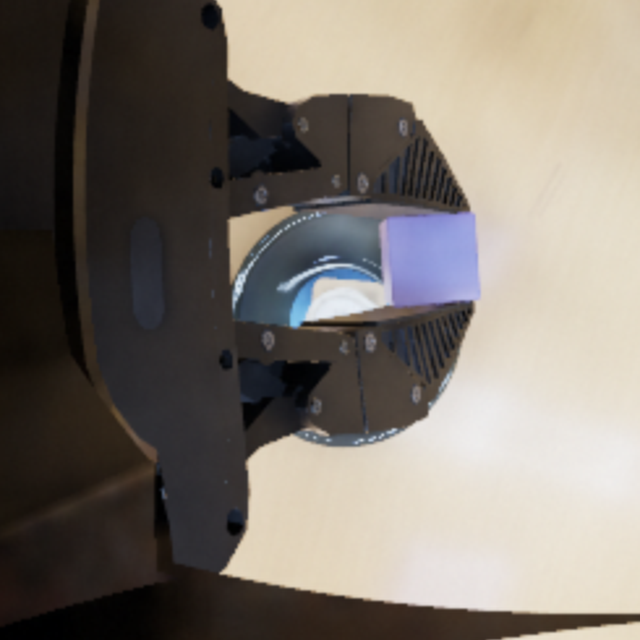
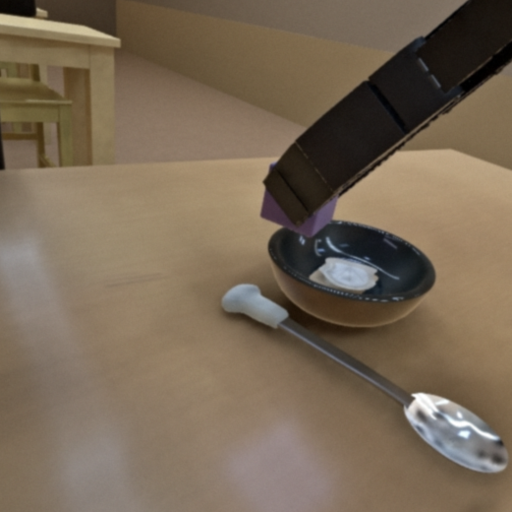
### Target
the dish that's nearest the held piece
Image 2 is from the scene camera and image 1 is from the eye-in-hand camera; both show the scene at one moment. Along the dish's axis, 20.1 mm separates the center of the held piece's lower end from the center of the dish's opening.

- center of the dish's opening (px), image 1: (347, 327)
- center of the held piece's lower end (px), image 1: (421, 260)
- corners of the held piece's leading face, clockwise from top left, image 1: (379, 222), (457, 218), (463, 296), (384, 303)
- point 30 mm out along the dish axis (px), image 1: (357, 336)
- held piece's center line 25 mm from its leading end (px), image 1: (432, 259)
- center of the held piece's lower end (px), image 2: (297, 219)
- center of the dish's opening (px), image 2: (352, 252)
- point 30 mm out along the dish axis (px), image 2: (363, 203)
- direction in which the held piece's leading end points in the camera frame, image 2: [-0.24, 0.89, 0.39]
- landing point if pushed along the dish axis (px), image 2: (291, 253)
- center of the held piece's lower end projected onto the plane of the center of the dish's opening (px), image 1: (409, 260)
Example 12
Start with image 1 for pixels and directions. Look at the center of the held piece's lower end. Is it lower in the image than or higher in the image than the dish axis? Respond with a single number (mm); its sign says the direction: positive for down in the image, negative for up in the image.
-25
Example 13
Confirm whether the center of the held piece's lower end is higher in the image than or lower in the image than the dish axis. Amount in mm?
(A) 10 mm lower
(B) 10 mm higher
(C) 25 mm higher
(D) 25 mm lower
C
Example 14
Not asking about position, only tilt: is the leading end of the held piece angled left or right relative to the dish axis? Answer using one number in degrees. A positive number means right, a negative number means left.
4
